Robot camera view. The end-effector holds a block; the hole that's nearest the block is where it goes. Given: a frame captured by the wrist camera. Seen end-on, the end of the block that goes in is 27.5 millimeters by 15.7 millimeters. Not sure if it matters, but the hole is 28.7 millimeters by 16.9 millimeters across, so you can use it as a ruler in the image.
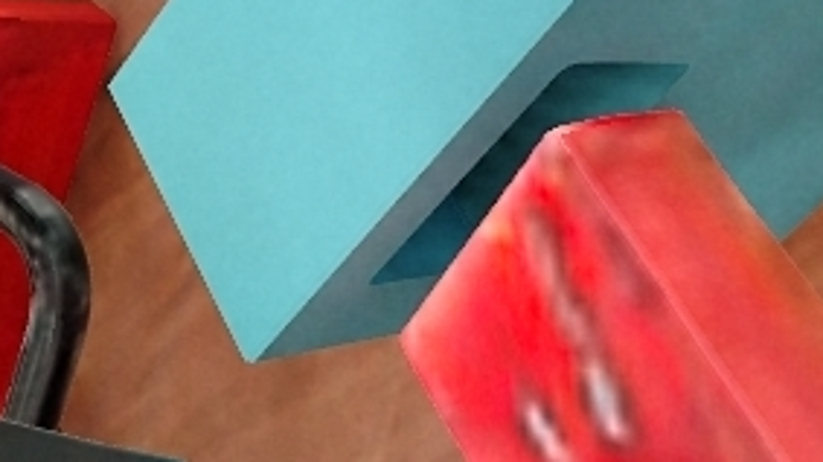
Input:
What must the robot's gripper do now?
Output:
Tilt the block's back end 2 degrees away from the camera, pivoting on its leading end. Twist it 7 degrees clockwise, as seen from its back end. Move the block 2 mm right. Then push it straight in.
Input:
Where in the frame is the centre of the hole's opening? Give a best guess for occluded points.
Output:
(530, 174)
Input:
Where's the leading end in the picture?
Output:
(534, 220)
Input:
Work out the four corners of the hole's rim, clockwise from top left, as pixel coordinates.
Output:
(568, 61), (694, 63), (500, 265), (364, 286)
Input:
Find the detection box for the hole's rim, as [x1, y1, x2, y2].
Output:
[364, 61, 694, 286]
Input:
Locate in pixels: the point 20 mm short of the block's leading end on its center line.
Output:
(665, 421)
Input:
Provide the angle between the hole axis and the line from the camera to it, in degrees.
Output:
68 degrees
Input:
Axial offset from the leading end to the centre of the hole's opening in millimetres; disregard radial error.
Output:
4 mm
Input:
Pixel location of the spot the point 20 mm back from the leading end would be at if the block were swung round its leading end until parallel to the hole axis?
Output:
(662, 427)
